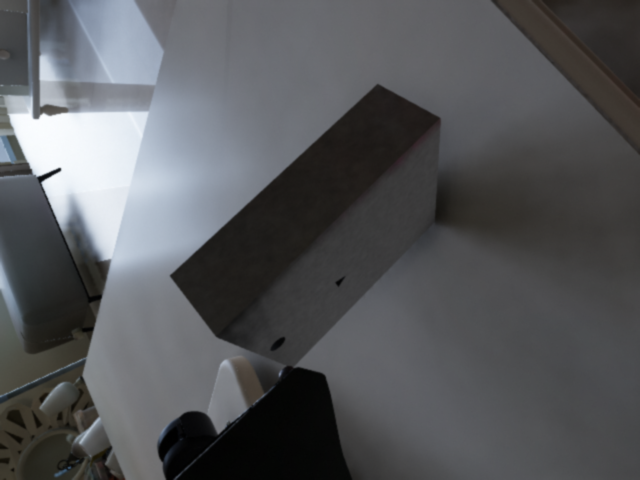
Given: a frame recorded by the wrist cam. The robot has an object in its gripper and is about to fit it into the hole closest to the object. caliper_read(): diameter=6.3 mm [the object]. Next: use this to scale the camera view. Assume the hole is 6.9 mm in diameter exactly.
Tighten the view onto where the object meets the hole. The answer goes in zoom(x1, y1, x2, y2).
zoom(220, 300, 320, 400)
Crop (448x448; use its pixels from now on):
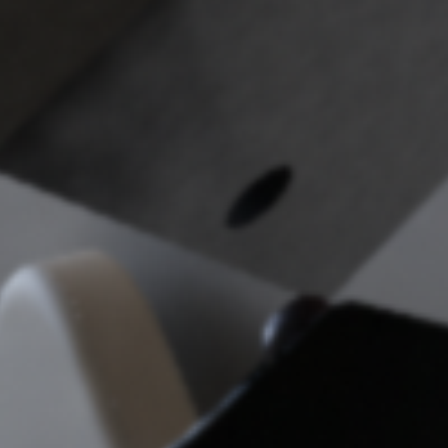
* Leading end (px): [282, 313]
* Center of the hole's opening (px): [259, 197]
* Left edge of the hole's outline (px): [227, 226]
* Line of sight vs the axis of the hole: 69°
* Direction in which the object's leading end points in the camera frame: [-0.68, -0.64, 0.34]
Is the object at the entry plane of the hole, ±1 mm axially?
No
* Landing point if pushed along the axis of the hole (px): [211, 227]
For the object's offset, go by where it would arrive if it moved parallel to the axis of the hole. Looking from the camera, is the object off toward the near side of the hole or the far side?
Near side
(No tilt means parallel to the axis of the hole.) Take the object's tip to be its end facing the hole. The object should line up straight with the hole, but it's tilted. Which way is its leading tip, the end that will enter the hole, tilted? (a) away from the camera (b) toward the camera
b
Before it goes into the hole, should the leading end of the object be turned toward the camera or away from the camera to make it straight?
away
